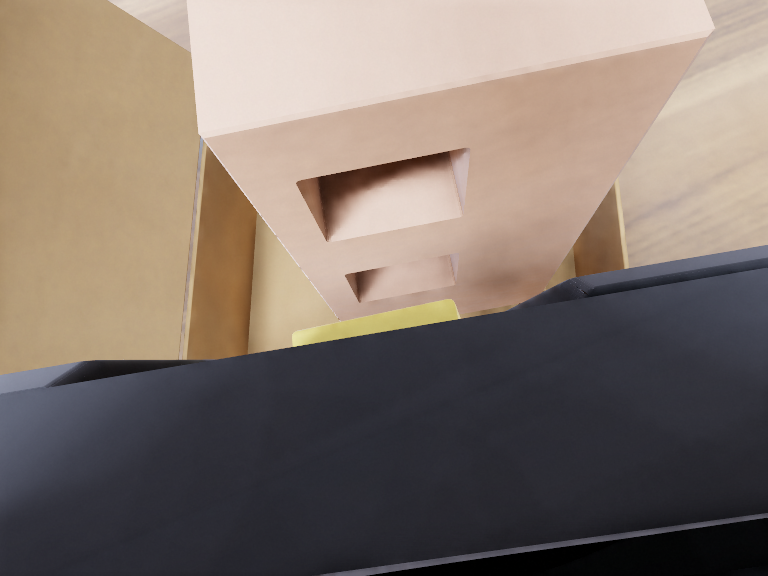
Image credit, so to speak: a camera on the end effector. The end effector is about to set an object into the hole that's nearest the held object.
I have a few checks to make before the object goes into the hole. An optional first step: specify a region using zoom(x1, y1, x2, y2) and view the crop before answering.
zoom(260, 50, 650, 440)
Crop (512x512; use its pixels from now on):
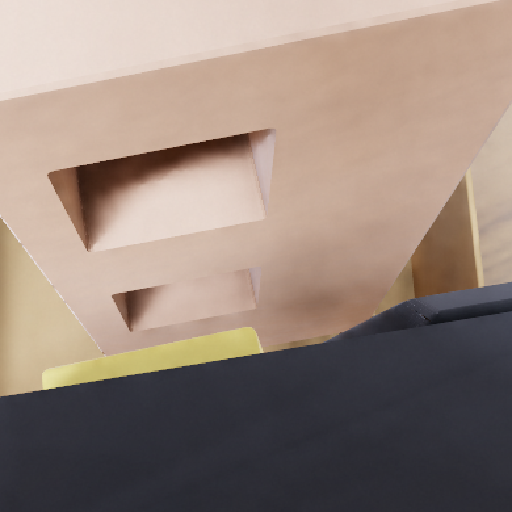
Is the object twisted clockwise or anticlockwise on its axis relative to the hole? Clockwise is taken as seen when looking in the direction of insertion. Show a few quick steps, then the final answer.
Across its leading end, its midline runs from [75, 393] to [265, 355]
Matched to the hole, that would run from [71, 390] to [265, 358]
So it's rolled about 7° anticlockwise
Answer: Anticlockwise
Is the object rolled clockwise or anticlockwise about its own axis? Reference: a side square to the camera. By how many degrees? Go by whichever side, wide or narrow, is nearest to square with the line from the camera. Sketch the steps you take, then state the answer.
Across its leading end, its midline runs from [75, 393] to [265, 355]
Square to the camera, that would run from [70, 389] to [265, 360]
So it's rolled about 10° anticlockwise
Answer: Anticlockwise, 10°
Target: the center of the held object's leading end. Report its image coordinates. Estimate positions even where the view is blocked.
[168, 374]
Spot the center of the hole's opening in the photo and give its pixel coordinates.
[169, 198]
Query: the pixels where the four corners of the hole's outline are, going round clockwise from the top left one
[45, 172], [276, 126], [266, 218], [88, 253]
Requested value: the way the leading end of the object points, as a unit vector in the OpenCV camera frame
[-0.14, -0.92, 0.37]
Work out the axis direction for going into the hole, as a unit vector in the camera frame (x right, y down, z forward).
[-0.17, -0.94, 0.28]
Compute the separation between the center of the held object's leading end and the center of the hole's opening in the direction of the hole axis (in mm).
28.2 mm
